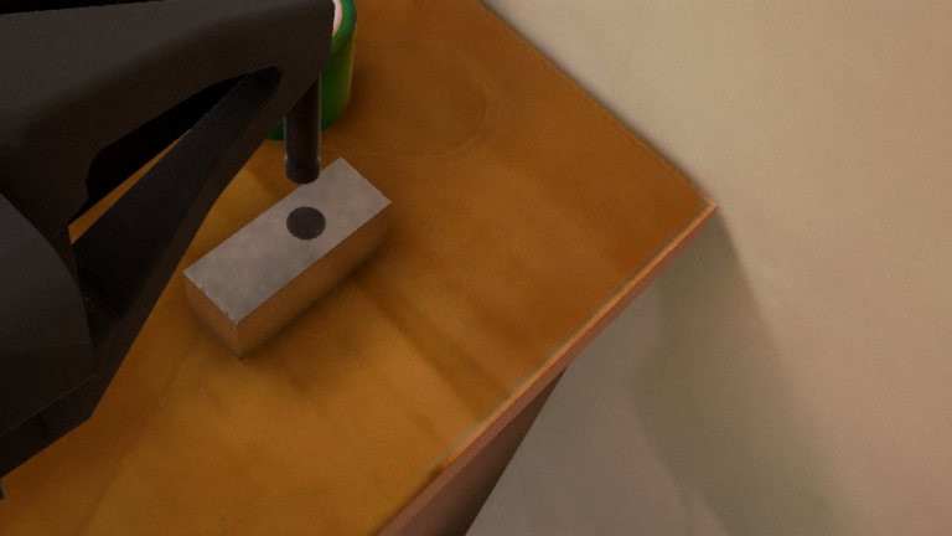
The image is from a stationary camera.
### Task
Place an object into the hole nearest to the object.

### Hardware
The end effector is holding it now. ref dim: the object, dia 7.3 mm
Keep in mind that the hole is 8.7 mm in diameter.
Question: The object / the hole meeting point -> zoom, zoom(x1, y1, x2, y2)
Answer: zoom(180, 90, 410, 320)
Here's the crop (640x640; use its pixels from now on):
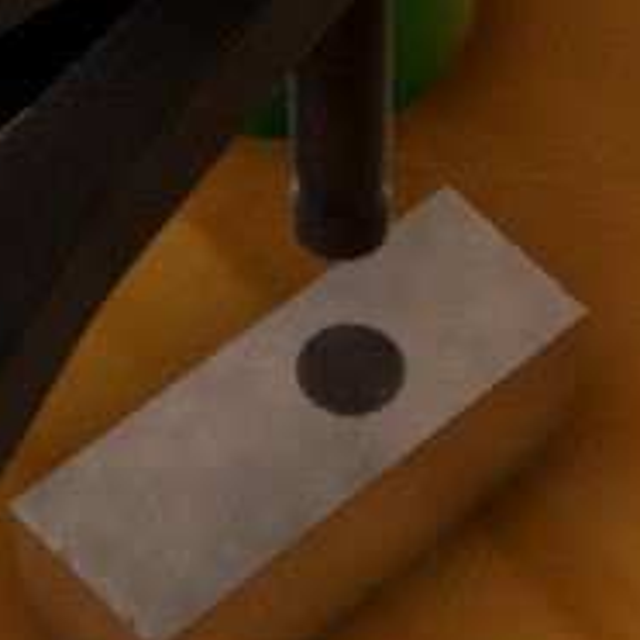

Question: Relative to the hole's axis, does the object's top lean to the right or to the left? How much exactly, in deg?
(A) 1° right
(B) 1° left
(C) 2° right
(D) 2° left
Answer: D

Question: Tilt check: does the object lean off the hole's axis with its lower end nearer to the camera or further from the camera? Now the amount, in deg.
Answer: nearer, 6°

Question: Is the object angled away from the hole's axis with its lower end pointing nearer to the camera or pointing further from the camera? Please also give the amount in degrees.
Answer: nearer, 6°

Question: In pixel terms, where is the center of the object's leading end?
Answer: (341,230)

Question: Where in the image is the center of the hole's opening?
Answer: (350,369)

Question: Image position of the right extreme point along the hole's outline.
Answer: (406,371)

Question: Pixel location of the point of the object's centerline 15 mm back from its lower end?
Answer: (340,89)

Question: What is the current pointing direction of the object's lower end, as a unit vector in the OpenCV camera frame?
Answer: [-0.13, 0.58, 0.80]

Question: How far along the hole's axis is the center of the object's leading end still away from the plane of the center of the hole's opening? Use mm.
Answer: 19 mm

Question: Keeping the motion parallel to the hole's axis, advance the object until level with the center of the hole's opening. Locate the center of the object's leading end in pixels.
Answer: (337,366)

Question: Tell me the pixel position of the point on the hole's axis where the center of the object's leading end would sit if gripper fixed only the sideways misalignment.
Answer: (356,233)

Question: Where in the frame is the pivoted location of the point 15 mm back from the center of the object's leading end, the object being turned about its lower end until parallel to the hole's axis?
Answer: (345,106)
